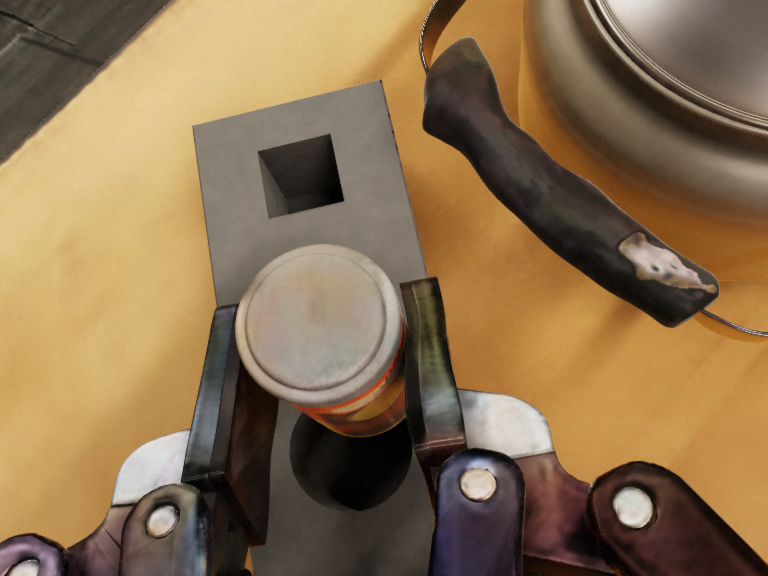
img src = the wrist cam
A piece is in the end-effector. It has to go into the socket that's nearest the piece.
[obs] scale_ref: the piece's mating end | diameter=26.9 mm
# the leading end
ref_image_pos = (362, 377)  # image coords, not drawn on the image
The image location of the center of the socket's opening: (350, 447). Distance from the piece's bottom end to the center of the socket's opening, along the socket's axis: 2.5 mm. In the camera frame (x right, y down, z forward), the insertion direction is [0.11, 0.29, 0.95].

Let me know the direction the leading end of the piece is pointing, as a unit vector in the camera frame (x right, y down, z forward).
[0.12, 0.31, 0.94]
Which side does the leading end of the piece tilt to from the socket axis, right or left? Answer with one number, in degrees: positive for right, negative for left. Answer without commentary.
0.5
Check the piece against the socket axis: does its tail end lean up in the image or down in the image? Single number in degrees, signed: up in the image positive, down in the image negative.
0.8
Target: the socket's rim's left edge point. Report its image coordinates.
(289, 448)
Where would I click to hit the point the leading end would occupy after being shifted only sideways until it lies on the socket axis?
(348, 446)
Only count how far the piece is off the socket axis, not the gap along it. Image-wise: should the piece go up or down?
Down
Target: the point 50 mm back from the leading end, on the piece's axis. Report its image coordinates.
(314, 319)
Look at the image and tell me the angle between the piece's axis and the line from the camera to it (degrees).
13.9°
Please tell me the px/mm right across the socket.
4.4
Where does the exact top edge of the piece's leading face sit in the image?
(362, 320)
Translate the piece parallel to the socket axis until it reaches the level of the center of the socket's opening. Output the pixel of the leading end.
(363, 379)
